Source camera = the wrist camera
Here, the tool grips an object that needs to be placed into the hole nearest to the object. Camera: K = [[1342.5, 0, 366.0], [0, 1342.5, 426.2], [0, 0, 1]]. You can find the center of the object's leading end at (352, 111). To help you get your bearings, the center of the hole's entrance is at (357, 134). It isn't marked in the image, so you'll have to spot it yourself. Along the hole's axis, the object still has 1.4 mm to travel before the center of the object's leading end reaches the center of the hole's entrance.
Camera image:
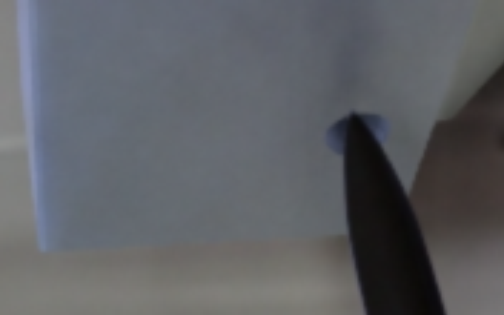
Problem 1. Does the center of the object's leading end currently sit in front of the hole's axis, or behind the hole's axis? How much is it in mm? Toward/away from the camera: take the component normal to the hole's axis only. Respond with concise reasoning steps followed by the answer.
Leading end at (352, 111), hole at (357, 134)
Gap along the axis ≈ 1.4 mm
Pushed straight in, it lands at (349, 102)
Its miss has a component of 33.0 px toward the viewer
Scale that way ≈ 4.97 px/mm
Offset = 33.0 / 4.97 = 6.6 mm
Answer: 6.6 mm in front
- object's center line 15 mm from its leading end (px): (377, 212)
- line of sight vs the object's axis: 52°
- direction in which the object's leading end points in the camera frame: [-0.21, -0.88, 0.42]
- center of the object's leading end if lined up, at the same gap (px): (359, 143)
